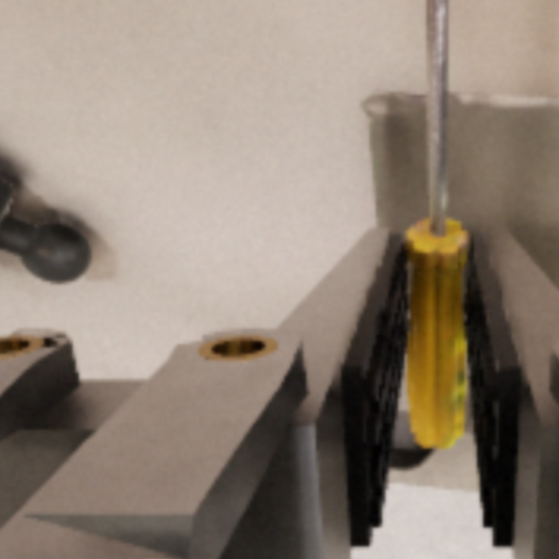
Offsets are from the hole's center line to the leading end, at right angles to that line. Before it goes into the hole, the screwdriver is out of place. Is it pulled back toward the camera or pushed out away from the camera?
Pulled back

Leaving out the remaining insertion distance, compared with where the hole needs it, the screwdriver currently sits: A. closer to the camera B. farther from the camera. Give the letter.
A

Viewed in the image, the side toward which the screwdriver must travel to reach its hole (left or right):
Left

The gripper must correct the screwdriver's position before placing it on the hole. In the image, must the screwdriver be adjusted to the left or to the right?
To the left
